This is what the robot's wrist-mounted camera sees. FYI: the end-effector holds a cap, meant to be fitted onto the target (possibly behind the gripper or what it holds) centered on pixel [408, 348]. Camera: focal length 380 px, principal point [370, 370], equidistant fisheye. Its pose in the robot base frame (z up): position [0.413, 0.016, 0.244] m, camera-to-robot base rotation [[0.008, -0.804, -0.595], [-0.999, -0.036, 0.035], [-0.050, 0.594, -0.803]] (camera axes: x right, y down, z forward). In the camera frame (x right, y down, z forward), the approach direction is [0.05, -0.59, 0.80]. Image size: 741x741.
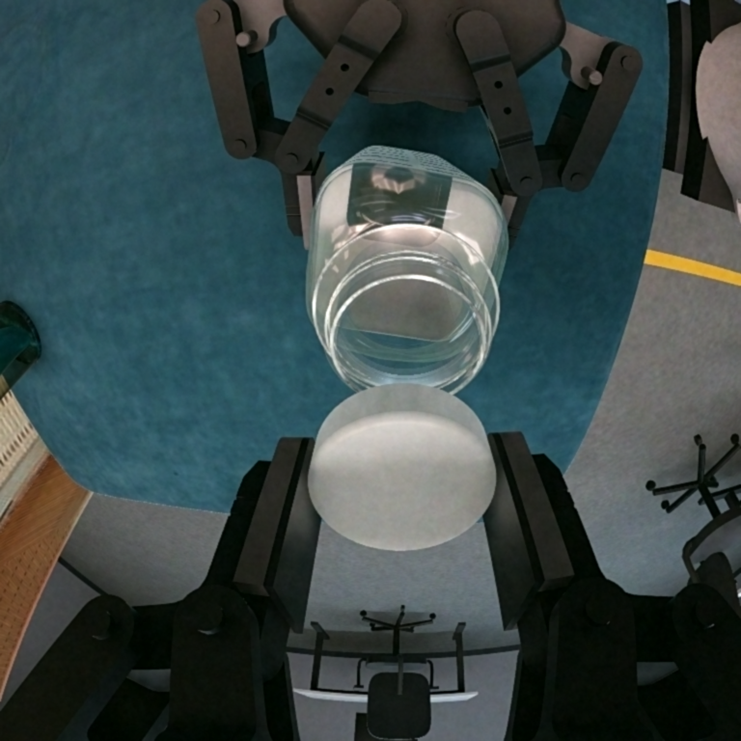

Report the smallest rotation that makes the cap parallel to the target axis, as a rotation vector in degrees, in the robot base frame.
[0, -11, 0]
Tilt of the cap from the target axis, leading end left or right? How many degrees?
left, 1°
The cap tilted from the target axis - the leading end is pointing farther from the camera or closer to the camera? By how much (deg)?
farther, 11°
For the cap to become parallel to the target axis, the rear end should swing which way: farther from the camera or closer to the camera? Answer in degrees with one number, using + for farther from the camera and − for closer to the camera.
11
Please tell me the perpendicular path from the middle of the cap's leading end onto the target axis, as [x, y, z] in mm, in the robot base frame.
[23.7, 0.0, 0.0]
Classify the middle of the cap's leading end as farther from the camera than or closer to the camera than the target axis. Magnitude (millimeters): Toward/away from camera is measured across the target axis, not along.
farther, 23.6 mm
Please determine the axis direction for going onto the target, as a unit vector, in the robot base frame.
[0.00, 0.00, -1.00]
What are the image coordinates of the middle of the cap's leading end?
[401, 459]
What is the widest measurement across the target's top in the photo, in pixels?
158 px
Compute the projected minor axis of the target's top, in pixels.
133 px
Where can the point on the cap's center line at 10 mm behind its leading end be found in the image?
[402, 490]
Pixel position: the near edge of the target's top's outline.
[405, 273]
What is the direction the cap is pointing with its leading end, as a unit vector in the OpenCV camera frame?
[0.05, -0.43, 0.90]
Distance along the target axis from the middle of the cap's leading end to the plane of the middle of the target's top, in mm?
8.7 mm
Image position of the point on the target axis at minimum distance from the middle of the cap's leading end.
[409, 375]
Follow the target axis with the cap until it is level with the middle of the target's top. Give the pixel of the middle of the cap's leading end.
[401, 431]
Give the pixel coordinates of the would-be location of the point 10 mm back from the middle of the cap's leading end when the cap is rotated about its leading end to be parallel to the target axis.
[401, 495]
